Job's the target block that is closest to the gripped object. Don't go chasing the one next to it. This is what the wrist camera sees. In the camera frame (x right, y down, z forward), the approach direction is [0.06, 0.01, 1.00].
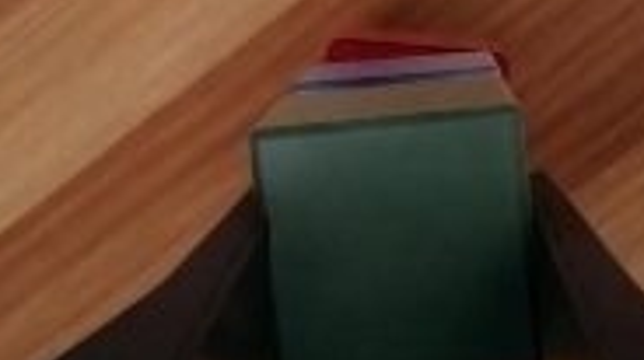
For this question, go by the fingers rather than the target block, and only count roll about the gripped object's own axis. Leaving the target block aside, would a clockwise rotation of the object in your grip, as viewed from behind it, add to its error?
No
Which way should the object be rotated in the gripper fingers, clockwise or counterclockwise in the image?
Clockwise
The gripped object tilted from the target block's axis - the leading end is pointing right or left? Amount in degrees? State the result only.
left, 1°
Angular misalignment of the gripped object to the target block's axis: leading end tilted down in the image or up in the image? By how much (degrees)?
up, 1°
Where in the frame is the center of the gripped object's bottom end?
x=402, y=195
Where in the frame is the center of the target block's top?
x=402, y=182
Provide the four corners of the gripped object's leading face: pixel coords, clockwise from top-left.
x=279, y=94, x=503, y=72, x=527, y=297, x=302, y=316
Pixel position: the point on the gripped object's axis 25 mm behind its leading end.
x=398, y=245
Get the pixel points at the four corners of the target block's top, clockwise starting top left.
x=287, y=83, x=501, y=66, x=520, y=283, x=304, y=297
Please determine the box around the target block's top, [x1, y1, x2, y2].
[287, 66, 520, 297]
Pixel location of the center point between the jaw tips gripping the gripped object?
x=401, y=191
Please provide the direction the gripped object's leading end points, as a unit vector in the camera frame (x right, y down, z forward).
[0.05, 0.00, 1.00]
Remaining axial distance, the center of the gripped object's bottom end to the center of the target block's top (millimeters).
Hard to tell when looking along the axis: roughly 0 to 11 mm. A side view would help.
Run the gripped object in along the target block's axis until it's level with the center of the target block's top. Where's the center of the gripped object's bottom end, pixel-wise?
x=404, y=183
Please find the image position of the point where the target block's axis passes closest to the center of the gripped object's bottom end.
x=401, y=194
